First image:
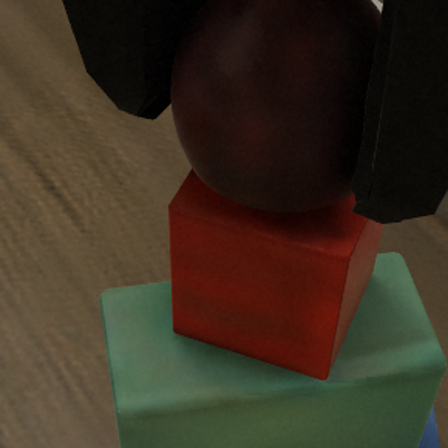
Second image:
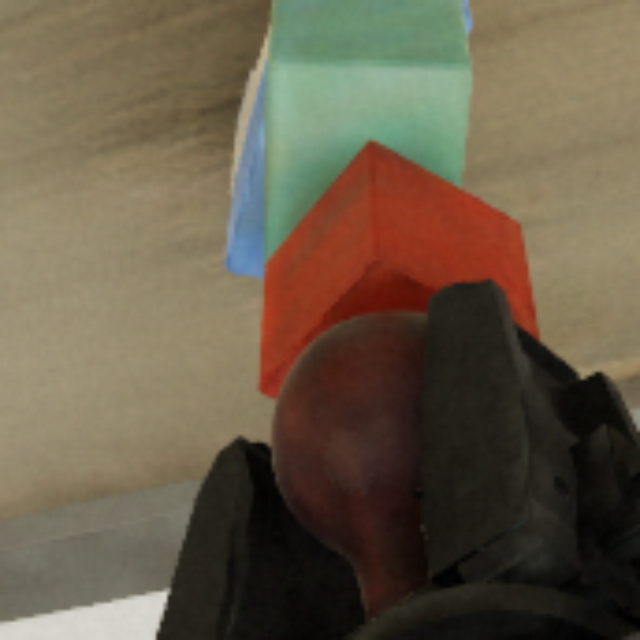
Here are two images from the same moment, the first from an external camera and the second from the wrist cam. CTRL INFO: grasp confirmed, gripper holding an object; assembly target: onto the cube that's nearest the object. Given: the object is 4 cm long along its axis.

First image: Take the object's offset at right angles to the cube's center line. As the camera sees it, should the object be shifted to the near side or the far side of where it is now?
the far side
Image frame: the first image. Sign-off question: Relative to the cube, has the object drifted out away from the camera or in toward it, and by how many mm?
In toward the camera, 1.0 mm
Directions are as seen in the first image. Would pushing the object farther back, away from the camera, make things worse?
No
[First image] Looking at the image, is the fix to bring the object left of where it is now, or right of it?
The fix is to bring it right.
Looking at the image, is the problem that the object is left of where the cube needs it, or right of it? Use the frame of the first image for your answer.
It's left of it.
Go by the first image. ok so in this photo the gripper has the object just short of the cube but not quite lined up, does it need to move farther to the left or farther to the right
farther to the right
